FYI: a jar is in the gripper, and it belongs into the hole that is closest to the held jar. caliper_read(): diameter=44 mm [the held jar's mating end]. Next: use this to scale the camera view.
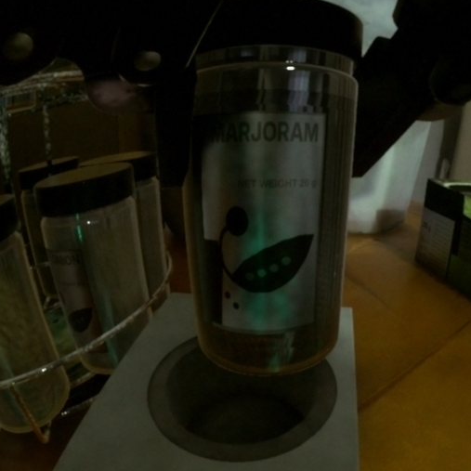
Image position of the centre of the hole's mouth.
[241, 381]

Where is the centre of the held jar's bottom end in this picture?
[268, 335]

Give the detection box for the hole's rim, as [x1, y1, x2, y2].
[164, 335, 318, 443]

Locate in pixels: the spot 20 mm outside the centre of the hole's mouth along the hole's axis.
[236, 326]

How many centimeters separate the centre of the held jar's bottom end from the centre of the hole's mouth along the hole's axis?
0.84 cm

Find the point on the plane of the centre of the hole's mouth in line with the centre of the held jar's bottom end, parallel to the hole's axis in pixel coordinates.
[268, 356]

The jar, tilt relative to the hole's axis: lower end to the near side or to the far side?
near side

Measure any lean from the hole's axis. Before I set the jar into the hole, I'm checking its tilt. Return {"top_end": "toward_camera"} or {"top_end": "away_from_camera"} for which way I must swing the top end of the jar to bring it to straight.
{"top_end": "toward_camera"}

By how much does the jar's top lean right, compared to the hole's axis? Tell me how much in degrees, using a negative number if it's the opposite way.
-1

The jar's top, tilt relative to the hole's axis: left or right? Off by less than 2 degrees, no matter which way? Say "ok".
ok

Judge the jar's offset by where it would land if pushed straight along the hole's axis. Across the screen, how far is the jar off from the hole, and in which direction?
9.1 mm to the right

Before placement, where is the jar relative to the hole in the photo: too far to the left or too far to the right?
It's too far to the right.

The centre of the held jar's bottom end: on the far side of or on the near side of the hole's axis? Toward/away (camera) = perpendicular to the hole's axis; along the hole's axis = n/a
far side

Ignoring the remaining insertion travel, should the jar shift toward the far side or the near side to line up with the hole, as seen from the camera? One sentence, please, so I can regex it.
It should shift toward the near side.
